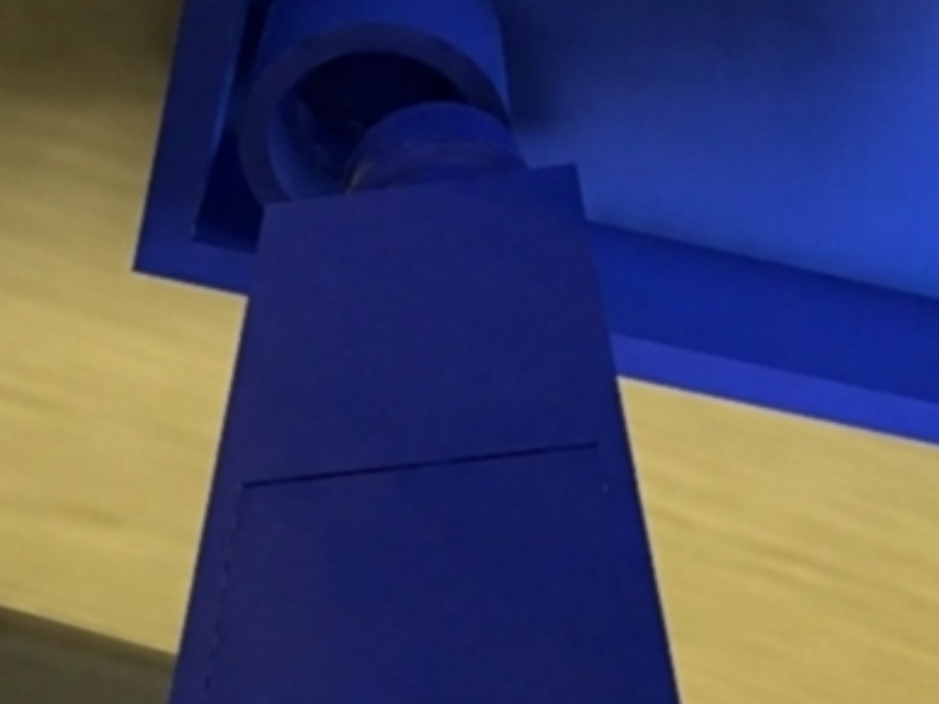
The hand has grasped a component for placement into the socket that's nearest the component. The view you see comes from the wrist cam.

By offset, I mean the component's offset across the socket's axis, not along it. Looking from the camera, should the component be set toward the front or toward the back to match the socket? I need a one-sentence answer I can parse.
It should be set toward the front.
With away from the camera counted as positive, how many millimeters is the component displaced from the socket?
2.6 mm
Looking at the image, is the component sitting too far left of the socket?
No
